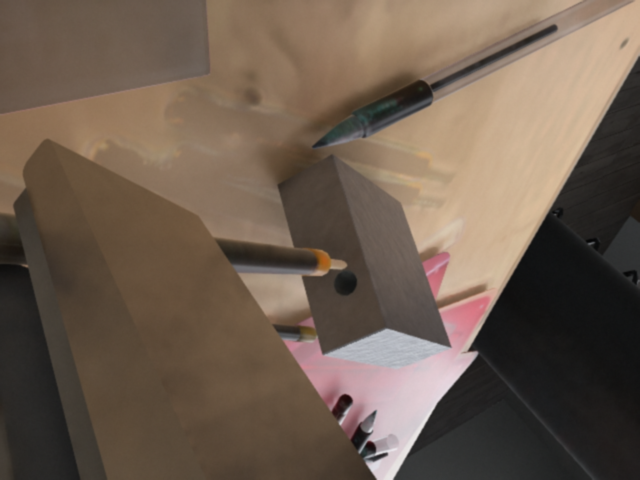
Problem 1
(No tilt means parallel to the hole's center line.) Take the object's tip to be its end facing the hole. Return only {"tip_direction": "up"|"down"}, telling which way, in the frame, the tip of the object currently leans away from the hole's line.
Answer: {"tip_direction": "up"}
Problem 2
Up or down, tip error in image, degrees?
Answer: Up 6°
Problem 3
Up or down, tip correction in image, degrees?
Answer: Down 6°
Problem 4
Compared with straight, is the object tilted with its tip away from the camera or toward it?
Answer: It's tilted with its tip away from the camera.
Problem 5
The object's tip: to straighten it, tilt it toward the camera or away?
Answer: Toward, by 15°.
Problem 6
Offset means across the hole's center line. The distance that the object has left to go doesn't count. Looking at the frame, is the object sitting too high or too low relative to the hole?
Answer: Too high
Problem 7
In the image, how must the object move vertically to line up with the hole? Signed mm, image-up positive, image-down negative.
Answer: -4 mm
